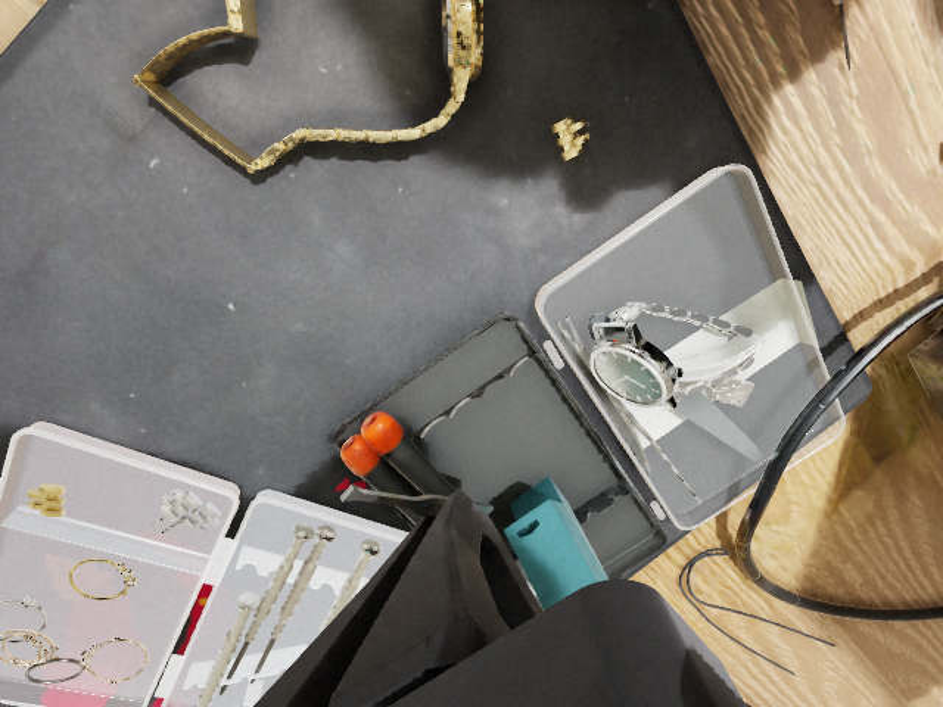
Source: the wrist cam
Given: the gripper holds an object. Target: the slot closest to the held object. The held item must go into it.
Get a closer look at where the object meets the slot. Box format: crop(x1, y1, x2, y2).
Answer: crop(420, 470, 570, 620)
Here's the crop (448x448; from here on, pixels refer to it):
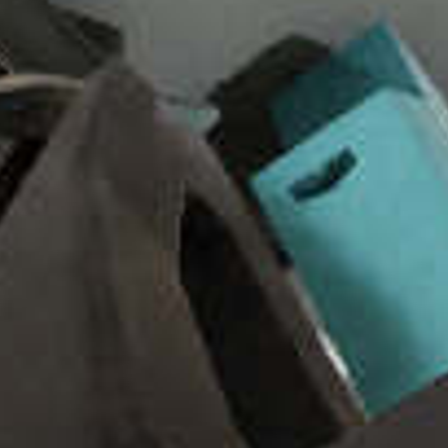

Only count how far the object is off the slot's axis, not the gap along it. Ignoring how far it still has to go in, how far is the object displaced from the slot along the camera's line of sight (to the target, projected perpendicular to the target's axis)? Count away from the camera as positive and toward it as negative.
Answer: +8 mm

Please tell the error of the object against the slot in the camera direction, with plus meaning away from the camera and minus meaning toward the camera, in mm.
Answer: +8 mm

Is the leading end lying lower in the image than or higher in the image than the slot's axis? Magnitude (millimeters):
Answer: Higher, 2 mm

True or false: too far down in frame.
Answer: False

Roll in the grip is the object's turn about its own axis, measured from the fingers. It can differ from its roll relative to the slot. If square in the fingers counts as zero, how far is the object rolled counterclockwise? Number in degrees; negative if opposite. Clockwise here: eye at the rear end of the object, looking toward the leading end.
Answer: 12
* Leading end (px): (198, 133)
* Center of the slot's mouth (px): (324, 178)
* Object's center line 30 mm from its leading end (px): (46, 109)
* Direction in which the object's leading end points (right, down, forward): [0.46, 0.34, 0.82]
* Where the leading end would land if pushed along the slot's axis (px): (258, 144)
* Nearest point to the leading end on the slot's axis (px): (268, 170)
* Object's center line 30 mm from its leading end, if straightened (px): (47, 105)
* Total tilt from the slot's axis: 1°
